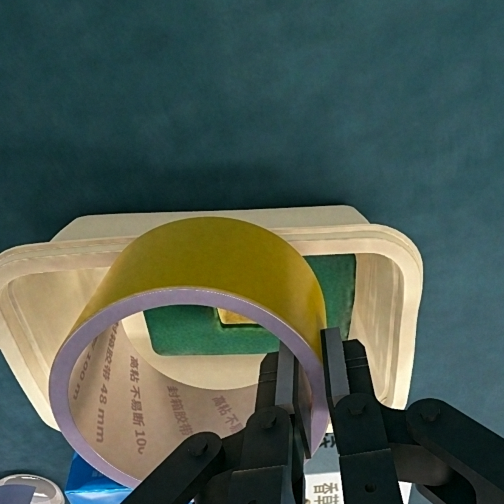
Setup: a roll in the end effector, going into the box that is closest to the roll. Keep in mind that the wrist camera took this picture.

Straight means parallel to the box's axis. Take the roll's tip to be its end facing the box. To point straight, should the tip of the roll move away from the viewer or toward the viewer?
toward

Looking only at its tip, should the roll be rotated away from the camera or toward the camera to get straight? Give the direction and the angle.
Toward the camera, 9.0°

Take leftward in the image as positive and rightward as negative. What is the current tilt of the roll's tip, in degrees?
-3.6°

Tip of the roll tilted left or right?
Right

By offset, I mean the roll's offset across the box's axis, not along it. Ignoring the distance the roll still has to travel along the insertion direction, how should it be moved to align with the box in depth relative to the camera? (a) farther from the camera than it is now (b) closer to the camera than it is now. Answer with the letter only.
a

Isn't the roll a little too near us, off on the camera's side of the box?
Yes
